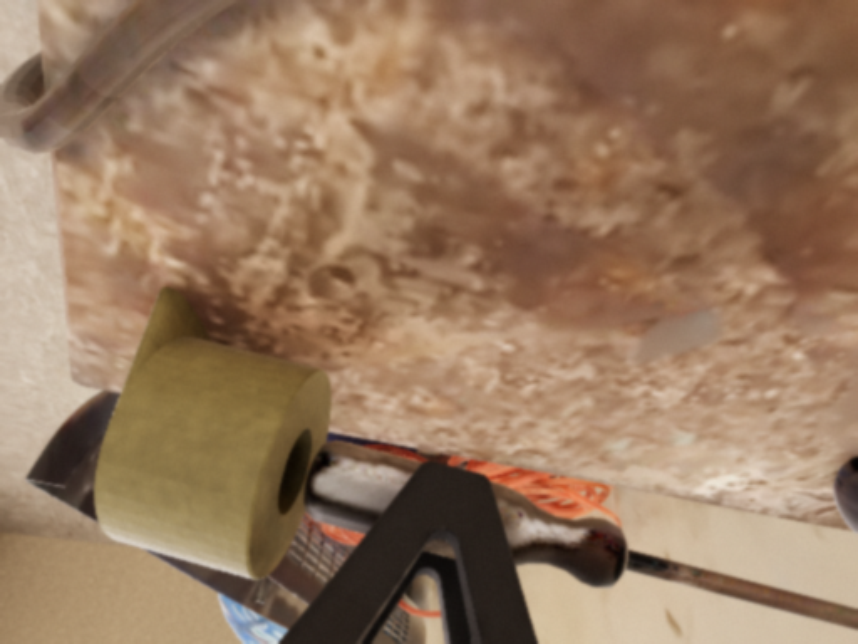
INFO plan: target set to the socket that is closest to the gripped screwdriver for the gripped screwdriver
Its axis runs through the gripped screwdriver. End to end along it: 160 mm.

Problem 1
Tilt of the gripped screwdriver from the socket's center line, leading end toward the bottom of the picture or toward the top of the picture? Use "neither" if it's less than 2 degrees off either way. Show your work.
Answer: Leading end at [309, 474]
50 mm back along its center line: [532, 533]
If it were straight, that would be at [533, 533]
The difference has a component of 0.1 px toward the bottom of the picture
At about 4.9 px/mm, that's 0.1 / 4.9 = 0.0 mm
Its tail end leans asin(0.0 / 50) = 0° that way
=> neither

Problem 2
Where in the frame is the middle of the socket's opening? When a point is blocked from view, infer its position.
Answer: [296, 470]

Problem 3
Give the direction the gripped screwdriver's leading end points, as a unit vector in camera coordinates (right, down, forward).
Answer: [-0.97, -0.23, 0.08]

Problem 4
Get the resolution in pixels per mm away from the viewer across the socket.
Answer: 1.1

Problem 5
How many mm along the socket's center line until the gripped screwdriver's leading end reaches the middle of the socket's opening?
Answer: 3.6 mm

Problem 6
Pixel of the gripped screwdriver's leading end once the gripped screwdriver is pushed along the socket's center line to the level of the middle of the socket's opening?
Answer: [294, 470]
